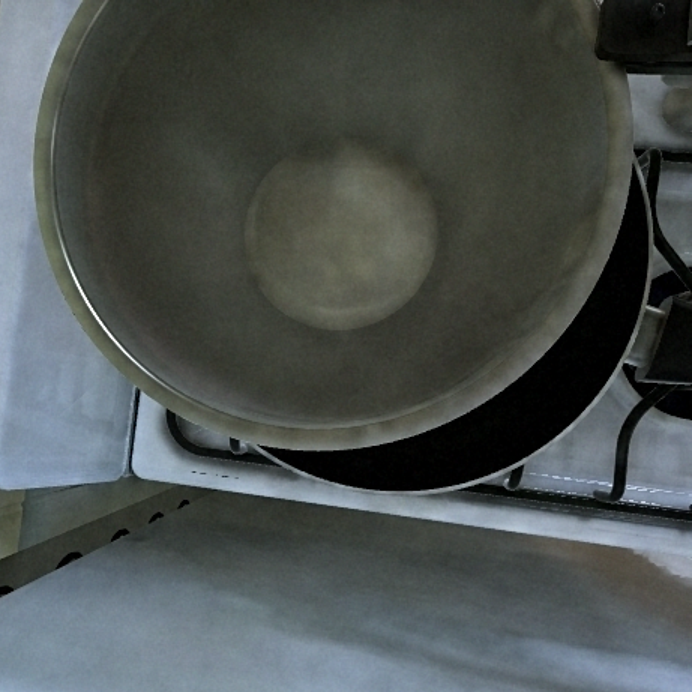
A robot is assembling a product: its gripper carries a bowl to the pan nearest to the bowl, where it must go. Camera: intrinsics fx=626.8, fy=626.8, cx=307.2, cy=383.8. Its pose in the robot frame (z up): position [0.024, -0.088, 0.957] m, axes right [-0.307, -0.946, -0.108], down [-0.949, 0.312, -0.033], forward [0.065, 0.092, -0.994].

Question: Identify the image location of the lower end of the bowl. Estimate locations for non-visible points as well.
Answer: (339, 234)
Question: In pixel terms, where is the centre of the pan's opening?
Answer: (395, 249)
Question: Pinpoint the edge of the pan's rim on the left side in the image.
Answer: (161, 255)
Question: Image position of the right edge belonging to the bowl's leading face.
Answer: (442, 230)
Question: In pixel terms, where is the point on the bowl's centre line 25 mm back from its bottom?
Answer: (335, 220)
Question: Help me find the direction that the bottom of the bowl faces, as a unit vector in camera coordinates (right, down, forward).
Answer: [0.13, 0.03, 0.99]
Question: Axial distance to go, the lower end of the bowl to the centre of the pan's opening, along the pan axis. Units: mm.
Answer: Unclear from nearly end-on: probably 0 to 28 mm. A side view would settle it.
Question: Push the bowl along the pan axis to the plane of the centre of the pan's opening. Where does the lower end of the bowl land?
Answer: (340, 236)
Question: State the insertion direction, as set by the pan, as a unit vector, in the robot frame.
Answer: [0.00, 0.00, -1.00]
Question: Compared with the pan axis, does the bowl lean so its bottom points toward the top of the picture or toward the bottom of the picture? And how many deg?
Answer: 0 degrees
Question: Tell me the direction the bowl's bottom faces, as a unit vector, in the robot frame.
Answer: [0.00, -0.02, -1.00]
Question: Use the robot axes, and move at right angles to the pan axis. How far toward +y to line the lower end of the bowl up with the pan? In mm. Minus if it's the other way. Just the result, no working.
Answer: -26.0
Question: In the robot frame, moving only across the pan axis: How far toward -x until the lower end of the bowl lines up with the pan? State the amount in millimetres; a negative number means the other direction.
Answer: +16.6
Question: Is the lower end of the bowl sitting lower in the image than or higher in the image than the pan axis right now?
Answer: higher
